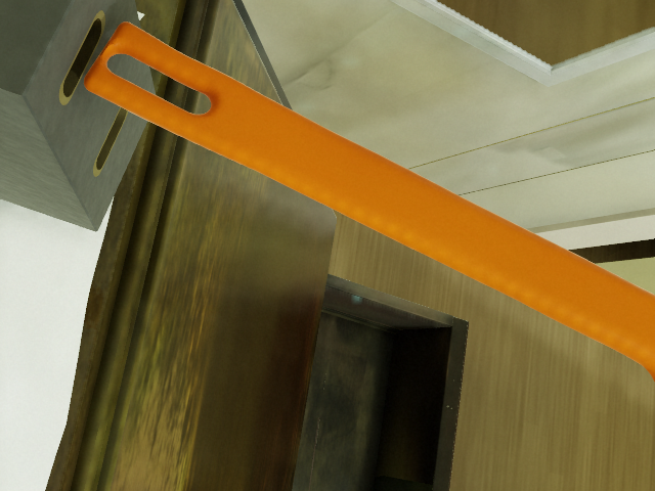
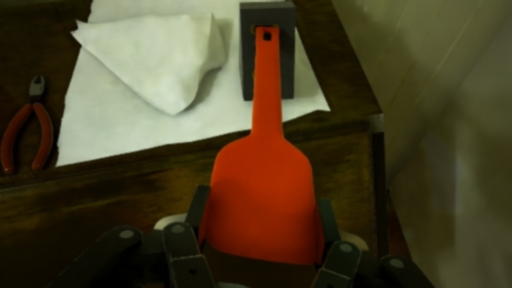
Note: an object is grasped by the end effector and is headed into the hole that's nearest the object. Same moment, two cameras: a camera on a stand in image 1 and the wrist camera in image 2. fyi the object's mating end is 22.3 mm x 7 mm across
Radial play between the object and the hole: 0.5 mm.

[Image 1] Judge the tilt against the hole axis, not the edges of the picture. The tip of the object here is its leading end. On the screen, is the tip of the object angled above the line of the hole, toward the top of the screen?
Yes

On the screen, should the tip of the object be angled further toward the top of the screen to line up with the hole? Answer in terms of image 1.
No

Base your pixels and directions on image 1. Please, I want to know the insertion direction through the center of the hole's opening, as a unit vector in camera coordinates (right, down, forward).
[-0.95, -0.32, 0.01]

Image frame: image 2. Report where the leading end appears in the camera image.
(267, 29)

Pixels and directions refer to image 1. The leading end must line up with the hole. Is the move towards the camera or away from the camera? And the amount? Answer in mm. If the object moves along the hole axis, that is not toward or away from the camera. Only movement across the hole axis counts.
0.8 mm towards

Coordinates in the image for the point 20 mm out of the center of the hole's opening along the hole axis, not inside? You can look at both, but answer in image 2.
(266, 34)

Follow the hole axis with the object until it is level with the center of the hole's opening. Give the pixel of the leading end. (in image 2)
(267, 28)

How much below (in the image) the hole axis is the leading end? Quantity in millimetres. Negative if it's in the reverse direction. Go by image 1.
-2.7

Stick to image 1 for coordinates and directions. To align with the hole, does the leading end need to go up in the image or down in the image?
down

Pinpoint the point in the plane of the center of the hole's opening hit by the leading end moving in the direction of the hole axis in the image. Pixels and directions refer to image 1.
(87, 48)

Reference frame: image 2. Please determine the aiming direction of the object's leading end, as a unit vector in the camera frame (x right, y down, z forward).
[0.03, -0.63, 0.77]

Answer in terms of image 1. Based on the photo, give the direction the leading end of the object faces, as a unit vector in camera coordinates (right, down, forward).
[-0.89, -0.45, -0.12]

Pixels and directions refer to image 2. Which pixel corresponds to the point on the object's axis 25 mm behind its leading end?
(267, 40)

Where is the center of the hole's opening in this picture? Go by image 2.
(264, 29)

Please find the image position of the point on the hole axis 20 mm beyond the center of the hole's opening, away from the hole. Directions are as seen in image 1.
(155, 82)

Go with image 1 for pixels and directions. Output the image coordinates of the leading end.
(100, 52)

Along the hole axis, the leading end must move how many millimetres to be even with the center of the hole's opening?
3.8 mm

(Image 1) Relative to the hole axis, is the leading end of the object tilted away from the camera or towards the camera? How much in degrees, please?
7° towards

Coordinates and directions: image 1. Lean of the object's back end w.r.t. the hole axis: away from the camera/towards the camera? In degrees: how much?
7° away

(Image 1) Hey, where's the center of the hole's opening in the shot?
(83, 57)

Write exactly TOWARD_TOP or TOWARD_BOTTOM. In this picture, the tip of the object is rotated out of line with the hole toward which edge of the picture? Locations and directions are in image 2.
TOWARD_TOP

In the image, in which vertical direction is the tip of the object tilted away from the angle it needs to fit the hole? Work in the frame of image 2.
Up

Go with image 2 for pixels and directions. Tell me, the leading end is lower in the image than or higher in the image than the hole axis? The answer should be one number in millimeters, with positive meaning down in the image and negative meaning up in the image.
-0.5
